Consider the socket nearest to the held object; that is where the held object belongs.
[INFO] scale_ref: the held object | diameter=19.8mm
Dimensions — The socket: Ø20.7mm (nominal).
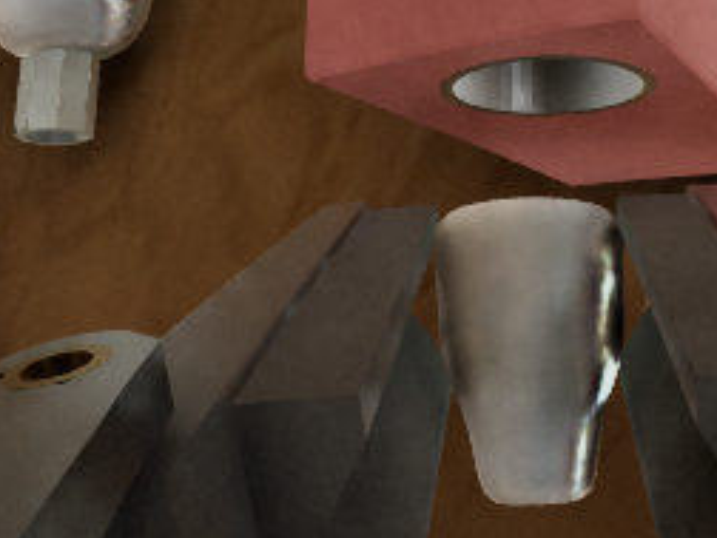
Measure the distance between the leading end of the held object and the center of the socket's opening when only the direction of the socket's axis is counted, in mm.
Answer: 14.9 mm
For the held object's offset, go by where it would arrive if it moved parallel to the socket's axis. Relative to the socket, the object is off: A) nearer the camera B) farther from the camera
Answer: A
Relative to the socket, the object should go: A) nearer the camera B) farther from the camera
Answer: B
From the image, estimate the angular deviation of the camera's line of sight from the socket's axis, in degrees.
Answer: 73°
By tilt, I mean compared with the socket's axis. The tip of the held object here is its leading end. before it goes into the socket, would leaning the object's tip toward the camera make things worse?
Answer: no
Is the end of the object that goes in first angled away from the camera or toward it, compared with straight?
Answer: away
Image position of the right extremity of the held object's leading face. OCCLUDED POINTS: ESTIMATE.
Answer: (620, 214)
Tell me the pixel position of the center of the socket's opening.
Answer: (548, 88)
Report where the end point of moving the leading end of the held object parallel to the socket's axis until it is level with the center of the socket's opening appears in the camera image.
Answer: (525, 82)
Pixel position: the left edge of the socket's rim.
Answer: (453, 91)
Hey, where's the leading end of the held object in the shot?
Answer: (527, 216)
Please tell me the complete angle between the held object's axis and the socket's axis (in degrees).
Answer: 4°
